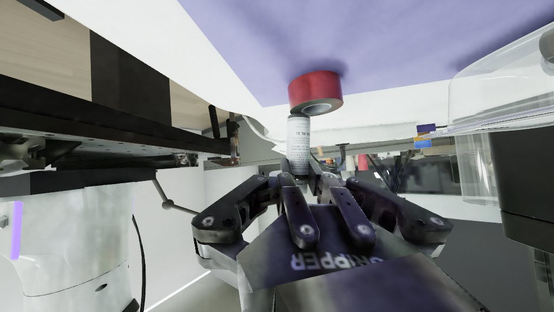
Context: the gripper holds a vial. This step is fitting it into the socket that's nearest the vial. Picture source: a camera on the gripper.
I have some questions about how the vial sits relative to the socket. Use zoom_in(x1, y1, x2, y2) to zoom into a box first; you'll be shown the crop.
zoom_in(210, 80, 350, 220)
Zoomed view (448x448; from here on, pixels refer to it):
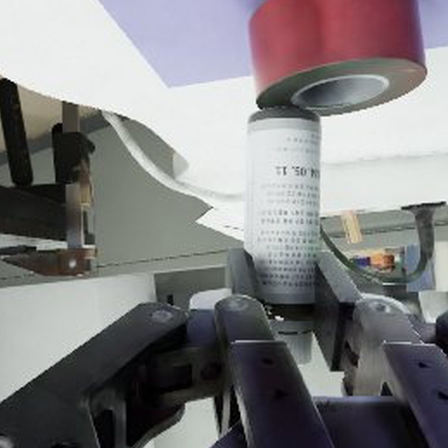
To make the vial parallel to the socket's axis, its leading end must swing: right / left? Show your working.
Leading end at (284, 115)
50 mm back along its center line: (280, 271)
If it were straight, that would be at (299, 271)
The difference has a component of 19.6 px left
At about 3.16 px/mm, that's 19.6 / 3.16 = 6.2 mm
Its tail end leans asin(6.2 / 50) = 7° that way, so its leading end points right
Answer: left
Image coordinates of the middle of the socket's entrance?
(339, 93)
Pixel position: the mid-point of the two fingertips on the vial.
(276, 277)
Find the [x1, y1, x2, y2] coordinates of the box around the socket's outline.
[296, 77, 384, 107]
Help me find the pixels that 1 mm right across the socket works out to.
3.3
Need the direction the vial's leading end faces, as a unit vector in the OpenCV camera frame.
[0.03, -1.00, 0.02]
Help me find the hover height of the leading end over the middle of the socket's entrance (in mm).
4.0 mm
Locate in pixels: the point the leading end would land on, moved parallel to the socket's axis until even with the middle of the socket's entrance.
(283, 103)
